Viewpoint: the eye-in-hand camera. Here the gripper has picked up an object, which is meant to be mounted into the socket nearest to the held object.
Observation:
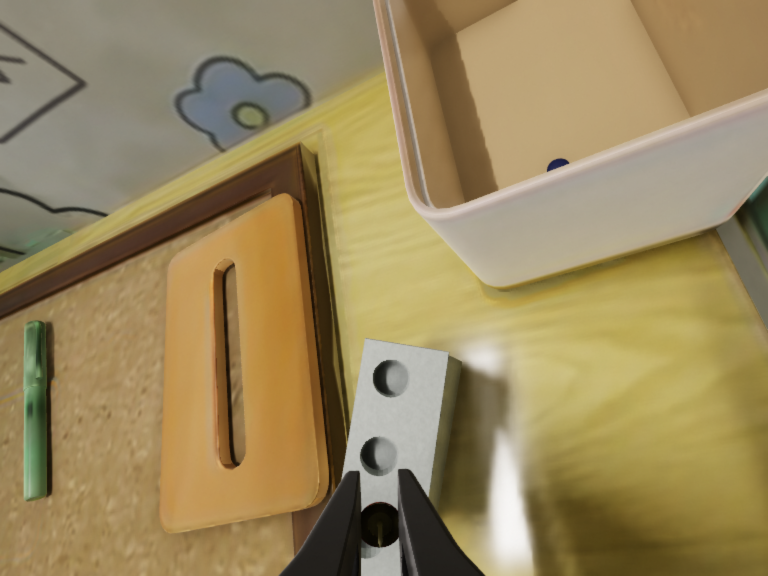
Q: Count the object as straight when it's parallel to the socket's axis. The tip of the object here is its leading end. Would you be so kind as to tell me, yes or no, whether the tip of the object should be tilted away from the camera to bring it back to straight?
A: Yes
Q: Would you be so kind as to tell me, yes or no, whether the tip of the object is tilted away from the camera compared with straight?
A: No
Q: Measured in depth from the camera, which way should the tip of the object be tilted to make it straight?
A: Away from the camera
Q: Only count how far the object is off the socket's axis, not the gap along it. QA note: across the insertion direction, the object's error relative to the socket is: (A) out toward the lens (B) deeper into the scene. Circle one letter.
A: B
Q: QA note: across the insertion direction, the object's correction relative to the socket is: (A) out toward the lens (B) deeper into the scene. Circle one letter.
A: A
